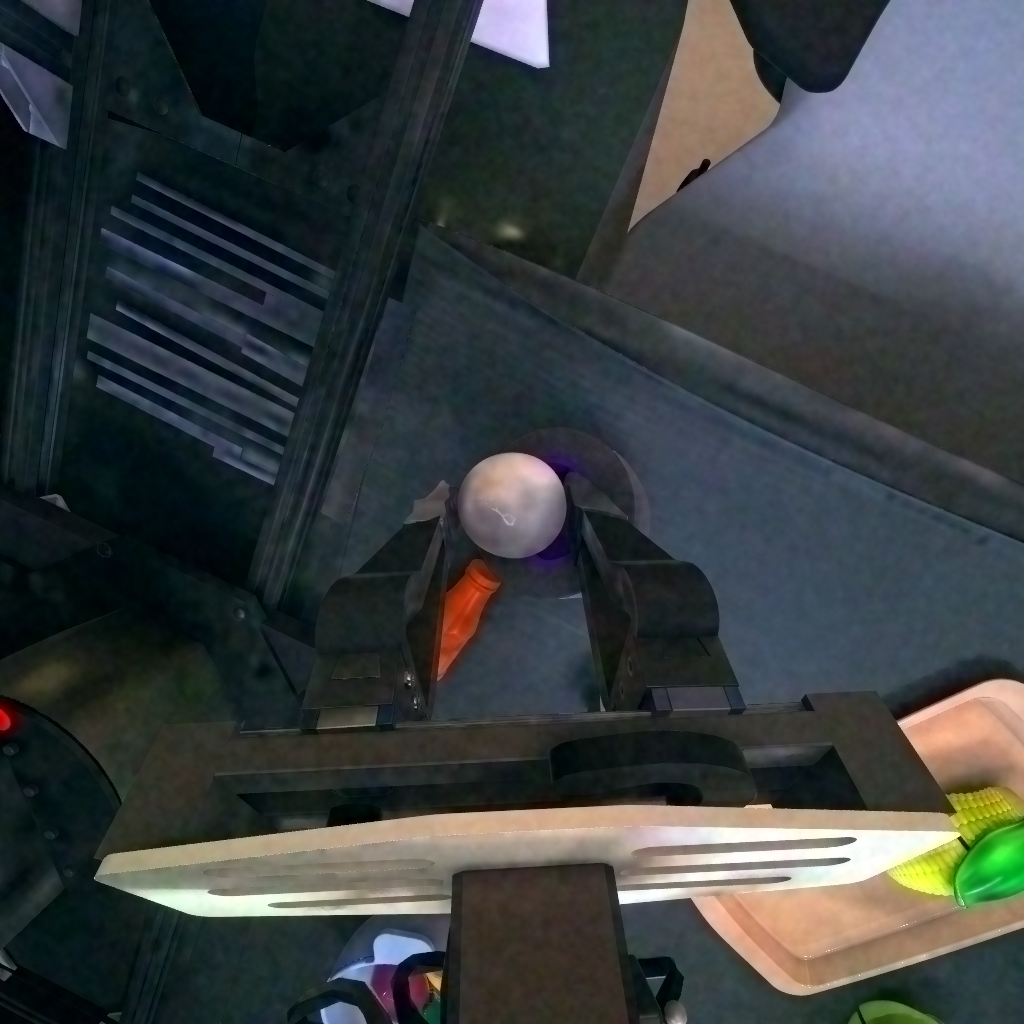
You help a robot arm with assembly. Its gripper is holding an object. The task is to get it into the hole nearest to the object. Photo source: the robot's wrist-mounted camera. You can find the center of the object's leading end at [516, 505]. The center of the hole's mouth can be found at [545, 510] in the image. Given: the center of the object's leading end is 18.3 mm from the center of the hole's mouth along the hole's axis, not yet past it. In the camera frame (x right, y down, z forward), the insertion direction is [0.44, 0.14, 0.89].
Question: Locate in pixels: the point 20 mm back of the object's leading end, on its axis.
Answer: [497, 501]
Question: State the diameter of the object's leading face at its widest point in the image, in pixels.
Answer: 104
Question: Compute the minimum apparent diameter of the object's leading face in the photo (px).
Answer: 98
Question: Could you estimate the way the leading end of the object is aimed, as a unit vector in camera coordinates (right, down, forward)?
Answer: [0.31, 0.06, 0.95]
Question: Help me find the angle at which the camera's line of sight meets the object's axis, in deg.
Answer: 18.3
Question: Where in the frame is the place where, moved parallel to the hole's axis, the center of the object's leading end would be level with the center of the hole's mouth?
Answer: [535, 512]
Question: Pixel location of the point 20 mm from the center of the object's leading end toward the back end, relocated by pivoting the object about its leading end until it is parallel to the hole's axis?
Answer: [490, 496]
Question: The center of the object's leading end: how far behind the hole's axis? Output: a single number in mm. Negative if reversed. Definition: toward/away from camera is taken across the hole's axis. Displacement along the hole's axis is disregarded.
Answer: 4.1
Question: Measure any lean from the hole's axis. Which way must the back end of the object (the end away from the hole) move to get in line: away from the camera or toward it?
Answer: Away from the camera
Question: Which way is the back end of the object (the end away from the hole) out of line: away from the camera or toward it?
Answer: Toward it
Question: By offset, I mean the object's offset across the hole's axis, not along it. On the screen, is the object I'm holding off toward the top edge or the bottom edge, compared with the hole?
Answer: bottom
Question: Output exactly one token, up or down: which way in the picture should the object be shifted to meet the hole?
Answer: up
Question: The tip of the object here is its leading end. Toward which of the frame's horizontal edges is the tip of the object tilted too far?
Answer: Toward the top edge
